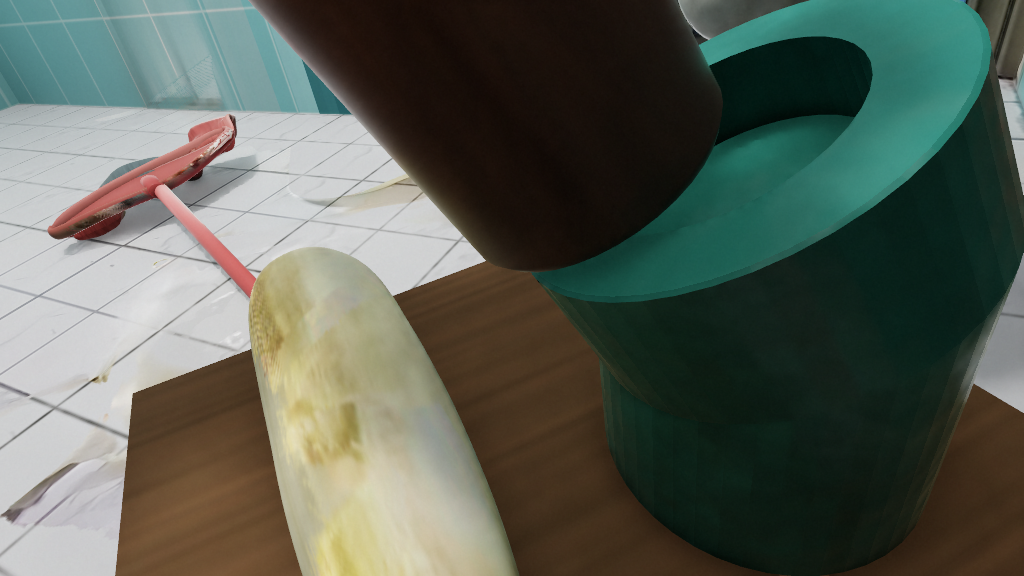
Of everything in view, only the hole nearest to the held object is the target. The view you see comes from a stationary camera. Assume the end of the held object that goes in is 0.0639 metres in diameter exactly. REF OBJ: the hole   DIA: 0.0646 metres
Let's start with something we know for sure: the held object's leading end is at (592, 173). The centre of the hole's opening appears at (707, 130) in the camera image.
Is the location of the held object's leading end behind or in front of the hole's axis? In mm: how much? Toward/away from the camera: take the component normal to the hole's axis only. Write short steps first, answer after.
Leading end at (592, 173), hole at (707, 130)
Gap along the axis ≈ 4.9 mm
Pushed straight in, it lands at (603, 188)
Its miss has a component of 4.3 px away from the viewer
Scale that way ≈ 2.0 px/mm
Offset = 4.3 / 2.0 = 2.2 mm
=> Behind, 2.2 mm

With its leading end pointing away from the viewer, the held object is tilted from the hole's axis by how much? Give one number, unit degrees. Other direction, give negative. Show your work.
Leading end at (592, 173)
30 mm back along its center line: (519, 66)
If it were straight, that would be at (520, 62)
The difference has a component of 2.2 px toward the viewer
At about 1.3 px/mm, that's 2.2 / 1.3 = 1.7 mm
Its tail end leans asin(1.7 / 30) = 3° that way, so its leading end points away from the viewer
=> +3
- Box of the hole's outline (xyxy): [579, 36, 872, 233]
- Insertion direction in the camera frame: [0.56, 0.67, 0.48]
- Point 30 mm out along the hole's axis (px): (644, 9)
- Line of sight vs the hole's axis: 63°
